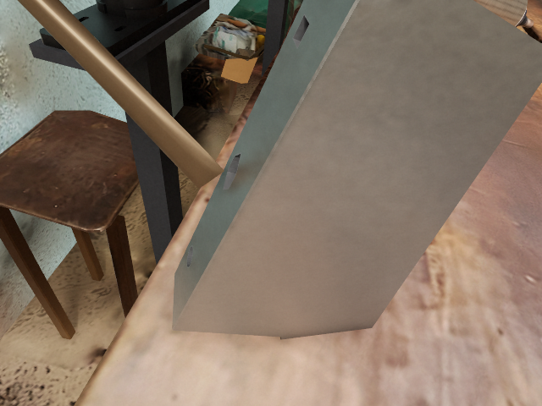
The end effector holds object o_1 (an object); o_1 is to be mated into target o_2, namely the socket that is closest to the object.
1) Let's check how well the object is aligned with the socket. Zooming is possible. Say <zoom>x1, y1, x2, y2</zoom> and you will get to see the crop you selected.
<zoom>70, 30, 280, 240</zoom>
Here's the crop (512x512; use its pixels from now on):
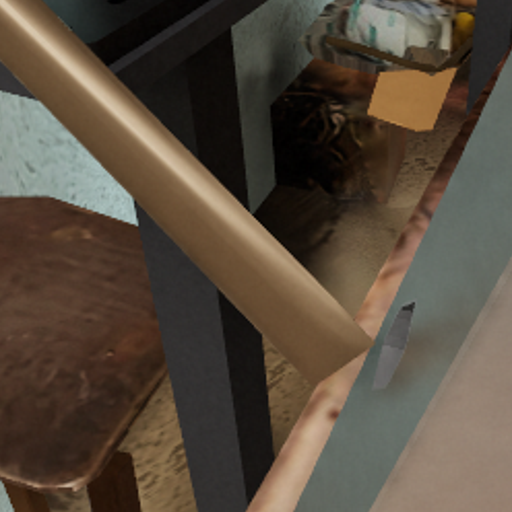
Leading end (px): [343, 365]
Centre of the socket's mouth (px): [393, 345]
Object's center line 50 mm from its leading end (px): [62, 73]
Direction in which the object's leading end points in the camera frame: [0.63, 0.69, 0.36]
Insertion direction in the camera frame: [0.89, 0.20, 0.40]
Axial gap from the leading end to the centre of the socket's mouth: 0.004 m
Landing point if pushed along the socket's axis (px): [369, 371]
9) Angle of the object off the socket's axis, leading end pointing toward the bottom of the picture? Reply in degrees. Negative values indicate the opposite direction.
+33
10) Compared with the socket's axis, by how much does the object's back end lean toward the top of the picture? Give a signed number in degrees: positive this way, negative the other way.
+33
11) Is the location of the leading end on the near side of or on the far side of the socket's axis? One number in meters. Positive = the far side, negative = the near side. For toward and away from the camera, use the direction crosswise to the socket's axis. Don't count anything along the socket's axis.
+0.009
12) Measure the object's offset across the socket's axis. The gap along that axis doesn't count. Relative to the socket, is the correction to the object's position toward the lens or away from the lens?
Toward the lens
